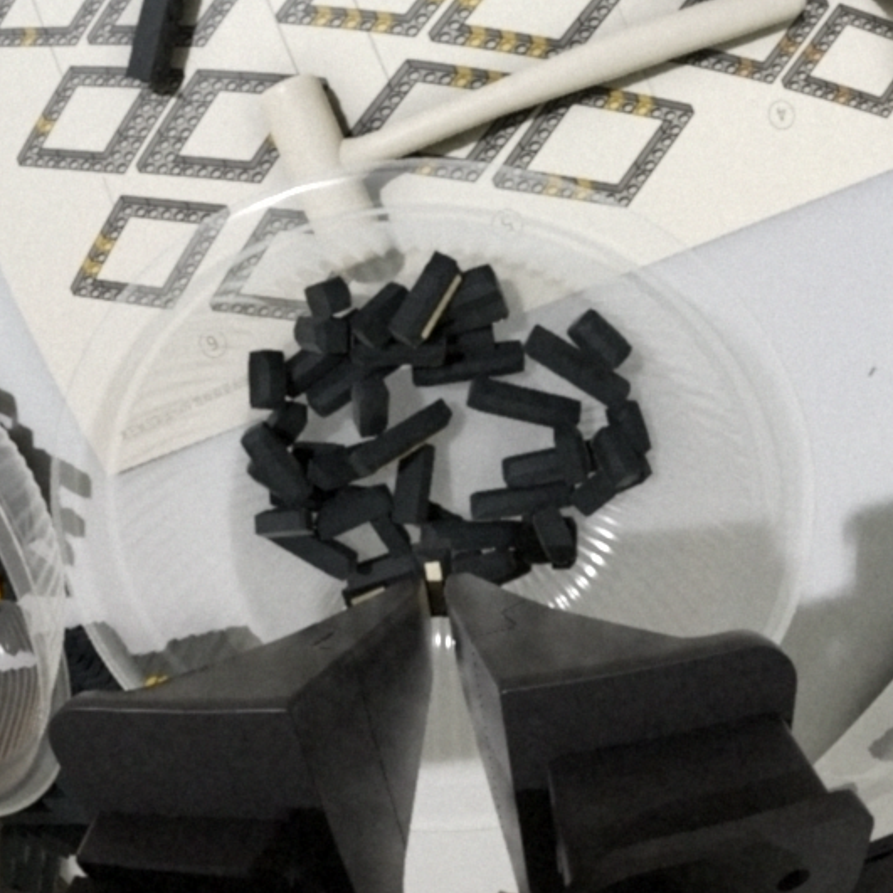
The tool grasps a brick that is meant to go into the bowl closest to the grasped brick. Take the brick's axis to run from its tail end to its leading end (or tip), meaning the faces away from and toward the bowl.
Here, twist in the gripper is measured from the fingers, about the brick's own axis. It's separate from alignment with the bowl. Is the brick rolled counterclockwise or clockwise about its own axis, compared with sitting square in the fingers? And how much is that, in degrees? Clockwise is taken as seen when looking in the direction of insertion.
1 degree counterclockwise

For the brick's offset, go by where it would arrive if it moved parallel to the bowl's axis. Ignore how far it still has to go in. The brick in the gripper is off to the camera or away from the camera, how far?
To the camera, 7.0 mm.

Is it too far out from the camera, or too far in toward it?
Too far in toward the camera, 7.0 mm.

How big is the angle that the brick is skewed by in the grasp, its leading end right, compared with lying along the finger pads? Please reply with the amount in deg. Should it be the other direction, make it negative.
-1

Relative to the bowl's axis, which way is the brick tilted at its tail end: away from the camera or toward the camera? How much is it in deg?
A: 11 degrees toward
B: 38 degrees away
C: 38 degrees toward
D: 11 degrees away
A

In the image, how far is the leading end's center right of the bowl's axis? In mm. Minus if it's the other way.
1.0

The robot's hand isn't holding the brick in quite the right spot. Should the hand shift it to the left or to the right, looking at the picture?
It should shift it to the left.

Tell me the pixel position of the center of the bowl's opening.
x=430, y=589

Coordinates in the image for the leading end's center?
x=436, y=573

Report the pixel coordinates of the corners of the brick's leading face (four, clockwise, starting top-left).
x=410, y=541, x=451, y=536, x=462, y=604, x=422, y=609

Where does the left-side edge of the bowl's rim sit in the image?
x=84, y=555

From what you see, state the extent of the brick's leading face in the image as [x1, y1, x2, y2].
[410, 536, 462, 609]

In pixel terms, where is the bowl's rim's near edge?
x=448, y=205

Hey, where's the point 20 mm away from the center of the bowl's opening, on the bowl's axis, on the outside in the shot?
x=428, y=650

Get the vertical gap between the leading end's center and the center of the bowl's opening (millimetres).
4.5

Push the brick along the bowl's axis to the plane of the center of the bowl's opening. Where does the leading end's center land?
x=436, y=561

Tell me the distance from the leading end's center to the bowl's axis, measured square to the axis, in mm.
7.1
